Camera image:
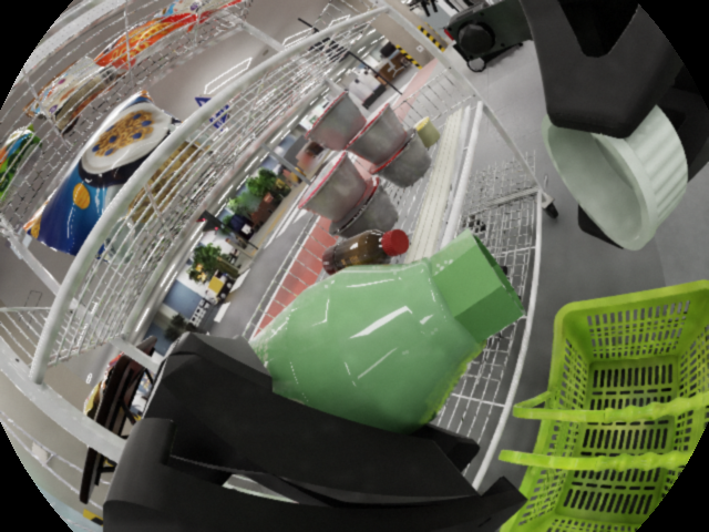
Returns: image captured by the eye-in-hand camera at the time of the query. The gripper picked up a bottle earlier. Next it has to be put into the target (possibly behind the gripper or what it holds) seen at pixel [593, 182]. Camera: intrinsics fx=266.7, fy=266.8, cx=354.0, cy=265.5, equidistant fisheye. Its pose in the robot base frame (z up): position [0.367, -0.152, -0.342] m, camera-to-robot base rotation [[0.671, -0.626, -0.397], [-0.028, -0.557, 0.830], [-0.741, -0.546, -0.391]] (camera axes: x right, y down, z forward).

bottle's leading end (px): (499,271)
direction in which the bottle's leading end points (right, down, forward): [0.66, -0.58, -0.48]
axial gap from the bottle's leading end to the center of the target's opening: 28.5 mm
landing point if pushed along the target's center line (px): (584,203)
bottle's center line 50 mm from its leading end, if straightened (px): (359,360)

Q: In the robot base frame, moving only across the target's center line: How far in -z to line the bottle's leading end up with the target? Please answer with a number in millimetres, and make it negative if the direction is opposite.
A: -11.0

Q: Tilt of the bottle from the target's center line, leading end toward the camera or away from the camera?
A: toward

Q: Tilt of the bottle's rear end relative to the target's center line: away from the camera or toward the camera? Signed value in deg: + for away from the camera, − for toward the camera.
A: 2

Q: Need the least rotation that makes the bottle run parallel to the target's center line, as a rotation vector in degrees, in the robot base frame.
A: [0, 1, 1]

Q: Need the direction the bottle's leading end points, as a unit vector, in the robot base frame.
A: [1.00, -0.09, 0.01]

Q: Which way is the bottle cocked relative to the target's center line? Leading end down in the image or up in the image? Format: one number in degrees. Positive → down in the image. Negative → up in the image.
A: 0

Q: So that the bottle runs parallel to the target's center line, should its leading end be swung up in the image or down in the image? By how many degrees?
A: 0°

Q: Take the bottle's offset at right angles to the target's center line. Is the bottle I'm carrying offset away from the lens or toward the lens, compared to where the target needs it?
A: It's offset away from the lens.

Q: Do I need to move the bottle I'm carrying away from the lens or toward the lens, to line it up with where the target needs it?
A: I need to move it toward the lens.
